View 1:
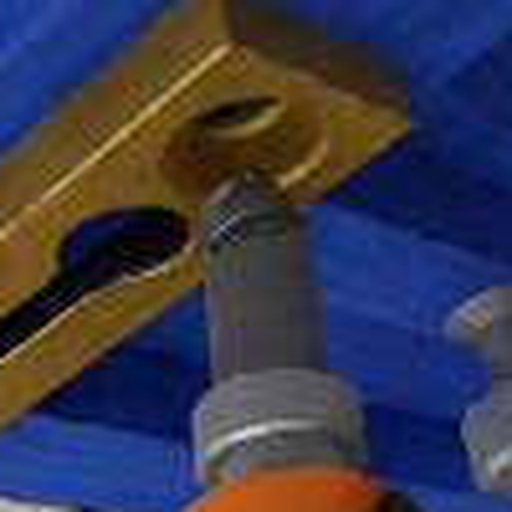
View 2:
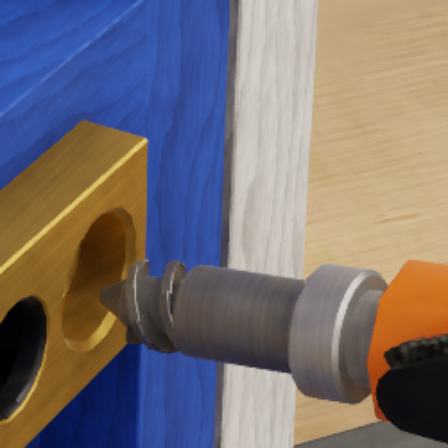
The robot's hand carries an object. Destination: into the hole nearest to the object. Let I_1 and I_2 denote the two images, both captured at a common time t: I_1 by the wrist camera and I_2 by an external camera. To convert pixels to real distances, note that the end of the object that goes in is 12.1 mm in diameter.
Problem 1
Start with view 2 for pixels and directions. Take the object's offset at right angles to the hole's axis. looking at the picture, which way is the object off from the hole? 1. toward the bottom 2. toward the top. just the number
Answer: 1

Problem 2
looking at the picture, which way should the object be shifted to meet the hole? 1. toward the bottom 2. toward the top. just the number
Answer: 2

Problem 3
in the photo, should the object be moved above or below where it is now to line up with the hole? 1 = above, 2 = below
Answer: 1

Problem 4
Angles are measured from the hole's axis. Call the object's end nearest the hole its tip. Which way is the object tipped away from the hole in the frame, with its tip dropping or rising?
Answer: dropping

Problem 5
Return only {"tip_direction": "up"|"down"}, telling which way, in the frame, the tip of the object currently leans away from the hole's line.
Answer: {"tip_direction": "down"}

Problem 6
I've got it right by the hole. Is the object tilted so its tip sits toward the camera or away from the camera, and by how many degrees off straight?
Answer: Tip away from the camera, 7°

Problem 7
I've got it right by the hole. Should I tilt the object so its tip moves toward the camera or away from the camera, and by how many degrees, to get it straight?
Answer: Tip toward the camera, 7°
